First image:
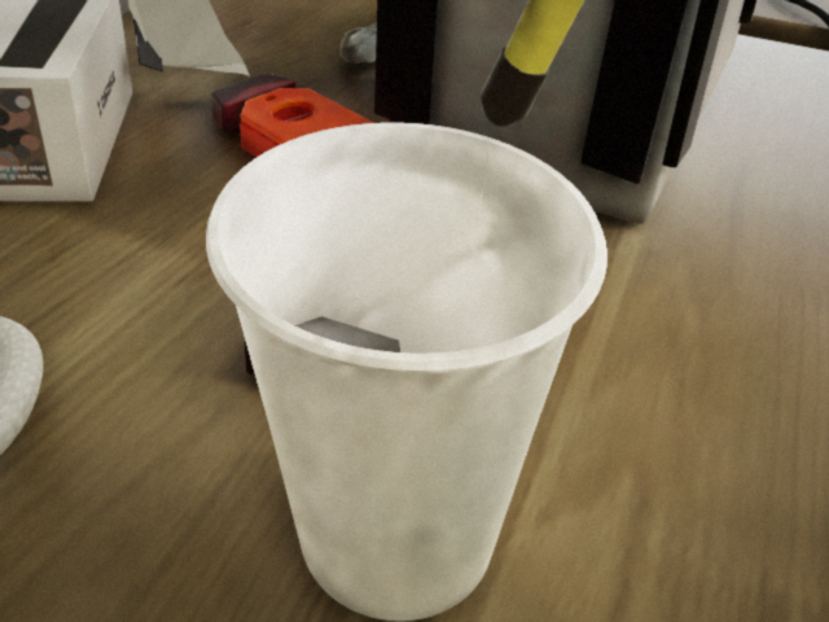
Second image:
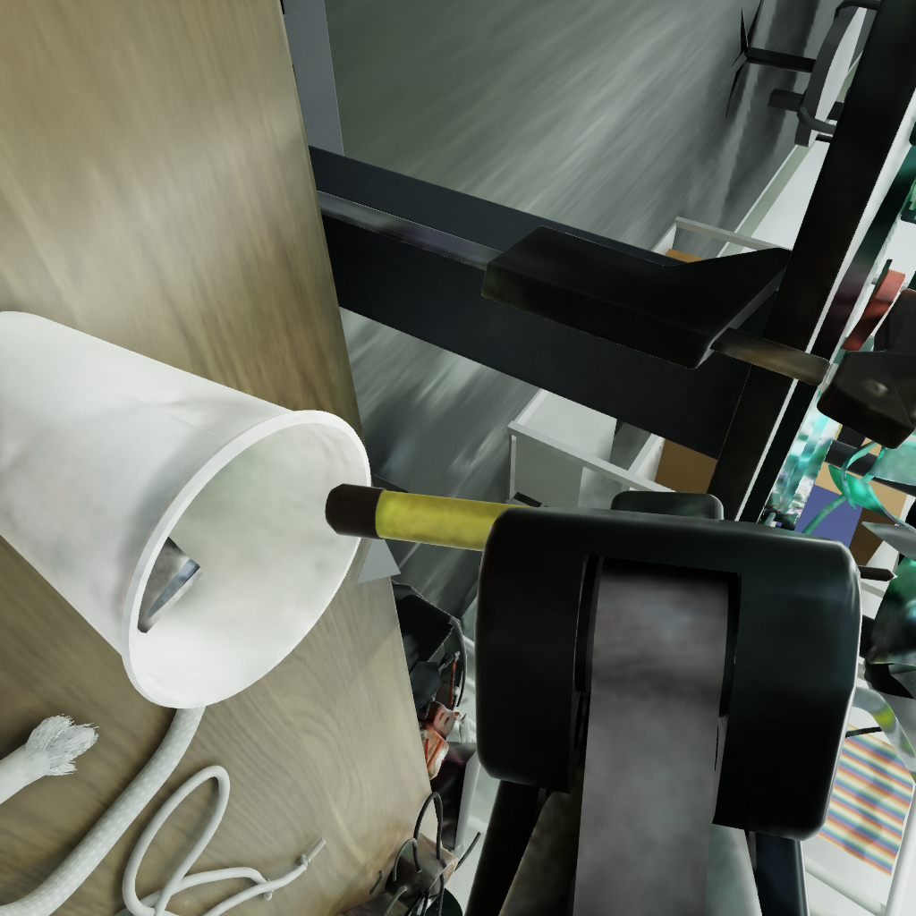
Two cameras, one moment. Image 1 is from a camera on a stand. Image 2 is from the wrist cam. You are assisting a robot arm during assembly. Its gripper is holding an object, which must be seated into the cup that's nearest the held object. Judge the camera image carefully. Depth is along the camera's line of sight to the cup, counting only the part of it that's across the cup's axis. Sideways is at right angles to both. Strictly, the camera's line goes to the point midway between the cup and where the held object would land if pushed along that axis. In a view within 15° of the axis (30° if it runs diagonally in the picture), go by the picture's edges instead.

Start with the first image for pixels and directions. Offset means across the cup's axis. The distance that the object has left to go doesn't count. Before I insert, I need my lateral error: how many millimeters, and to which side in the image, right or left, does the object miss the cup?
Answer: 18 mm, right

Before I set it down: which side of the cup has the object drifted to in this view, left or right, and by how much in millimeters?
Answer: Right, 18 millimeters

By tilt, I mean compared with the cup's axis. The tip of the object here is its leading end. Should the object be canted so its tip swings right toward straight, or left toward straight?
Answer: Right

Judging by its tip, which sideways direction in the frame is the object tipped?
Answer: Left

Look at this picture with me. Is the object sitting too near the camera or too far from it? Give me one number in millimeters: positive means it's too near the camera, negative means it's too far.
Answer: -19 mm
